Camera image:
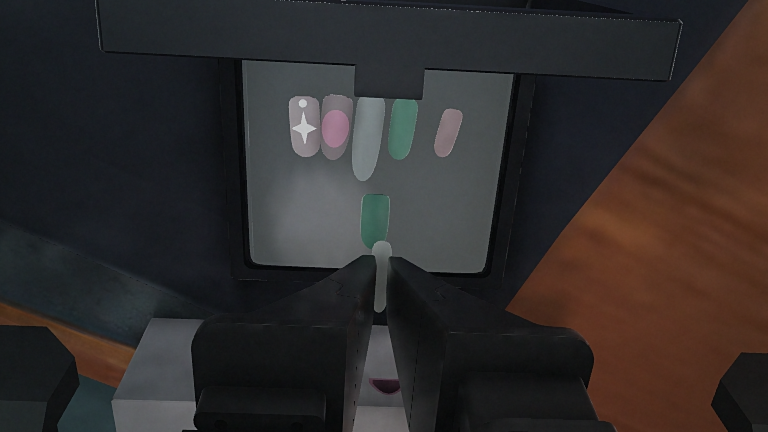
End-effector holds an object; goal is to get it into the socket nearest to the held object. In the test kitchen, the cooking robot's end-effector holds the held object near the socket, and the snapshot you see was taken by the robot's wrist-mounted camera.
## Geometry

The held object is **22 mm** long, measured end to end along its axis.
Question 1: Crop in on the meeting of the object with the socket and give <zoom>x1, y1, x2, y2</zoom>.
<zoom>230, 172, 490, 432</zoom>
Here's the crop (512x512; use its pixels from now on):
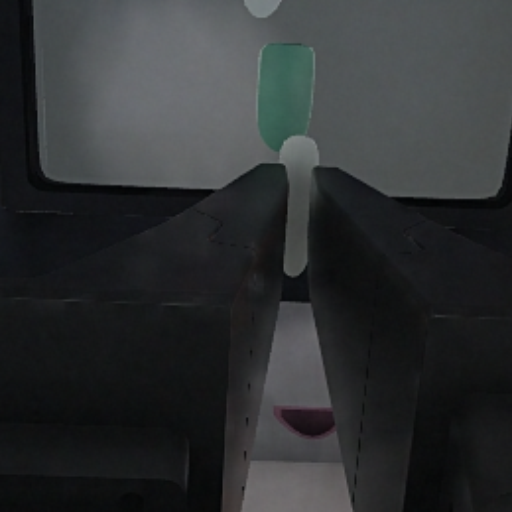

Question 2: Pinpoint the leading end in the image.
(292, 275)

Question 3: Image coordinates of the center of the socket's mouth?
(311, 423)

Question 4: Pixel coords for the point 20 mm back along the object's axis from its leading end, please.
(299, 148)

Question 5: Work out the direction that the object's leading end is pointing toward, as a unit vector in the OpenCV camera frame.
[-0.05, 0.98, 0.20]

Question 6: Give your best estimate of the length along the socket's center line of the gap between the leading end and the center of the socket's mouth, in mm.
33 mm

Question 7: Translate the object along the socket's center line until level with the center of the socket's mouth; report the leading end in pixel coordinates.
(281, 441)

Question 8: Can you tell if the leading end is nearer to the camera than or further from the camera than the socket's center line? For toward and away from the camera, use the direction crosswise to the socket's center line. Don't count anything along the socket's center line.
nearer

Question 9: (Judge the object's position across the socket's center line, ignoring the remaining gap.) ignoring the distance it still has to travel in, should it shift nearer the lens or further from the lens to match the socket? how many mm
further from the lens, 5 mm

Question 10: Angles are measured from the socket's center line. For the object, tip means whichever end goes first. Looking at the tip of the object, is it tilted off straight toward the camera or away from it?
Toward

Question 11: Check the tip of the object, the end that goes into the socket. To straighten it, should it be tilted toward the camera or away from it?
Away from it
